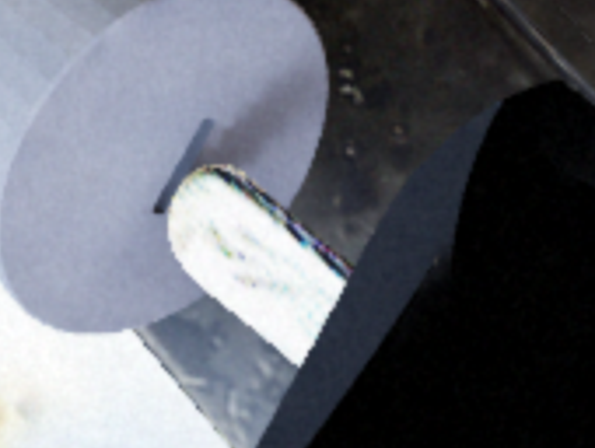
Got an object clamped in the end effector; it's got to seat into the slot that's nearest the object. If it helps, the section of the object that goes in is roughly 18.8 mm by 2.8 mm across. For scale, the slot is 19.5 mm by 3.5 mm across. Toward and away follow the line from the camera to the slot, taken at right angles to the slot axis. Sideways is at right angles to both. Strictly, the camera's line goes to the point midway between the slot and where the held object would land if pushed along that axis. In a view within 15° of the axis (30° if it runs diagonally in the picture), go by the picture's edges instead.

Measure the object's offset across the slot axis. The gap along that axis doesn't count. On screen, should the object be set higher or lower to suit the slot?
higher
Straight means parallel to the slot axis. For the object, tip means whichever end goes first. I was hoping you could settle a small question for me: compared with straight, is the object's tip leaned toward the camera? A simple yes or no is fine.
No
